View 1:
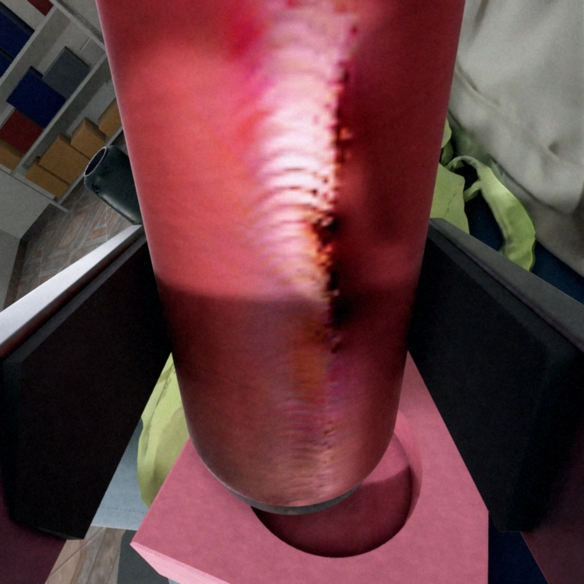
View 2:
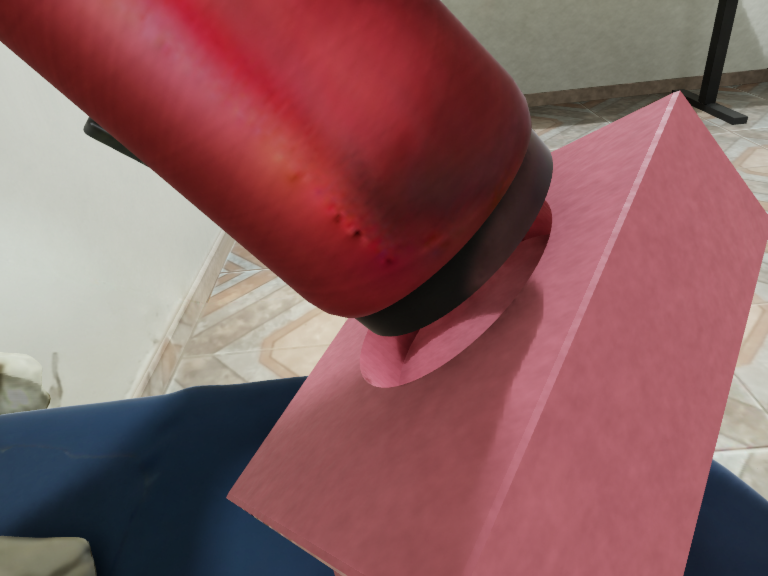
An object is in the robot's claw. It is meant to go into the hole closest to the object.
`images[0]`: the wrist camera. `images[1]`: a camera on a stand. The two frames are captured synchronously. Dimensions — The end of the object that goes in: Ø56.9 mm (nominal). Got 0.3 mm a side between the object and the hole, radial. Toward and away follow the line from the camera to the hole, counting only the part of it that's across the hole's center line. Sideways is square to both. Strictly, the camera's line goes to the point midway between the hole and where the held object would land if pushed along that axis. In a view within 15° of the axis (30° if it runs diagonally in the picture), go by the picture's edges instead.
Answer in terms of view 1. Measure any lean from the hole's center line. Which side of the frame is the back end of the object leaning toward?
Left

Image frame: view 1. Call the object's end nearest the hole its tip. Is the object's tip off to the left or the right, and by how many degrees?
The right, 2.0°

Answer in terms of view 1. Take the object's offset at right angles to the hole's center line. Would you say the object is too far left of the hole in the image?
Yes

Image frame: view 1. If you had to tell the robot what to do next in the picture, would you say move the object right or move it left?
I'd say move it right.

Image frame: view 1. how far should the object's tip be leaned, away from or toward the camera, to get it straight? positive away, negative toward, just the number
+5.3°

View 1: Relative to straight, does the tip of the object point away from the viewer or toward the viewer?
toward

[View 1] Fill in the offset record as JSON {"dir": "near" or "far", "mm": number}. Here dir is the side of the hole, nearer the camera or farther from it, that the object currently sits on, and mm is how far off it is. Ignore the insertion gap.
{"dir": "far", "mm": 1}

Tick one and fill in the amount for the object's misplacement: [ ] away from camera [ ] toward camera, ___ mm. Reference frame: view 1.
Away from camera, 1 mm

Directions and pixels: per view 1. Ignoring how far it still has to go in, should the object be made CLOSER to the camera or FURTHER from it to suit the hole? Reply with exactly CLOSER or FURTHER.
CLOSER
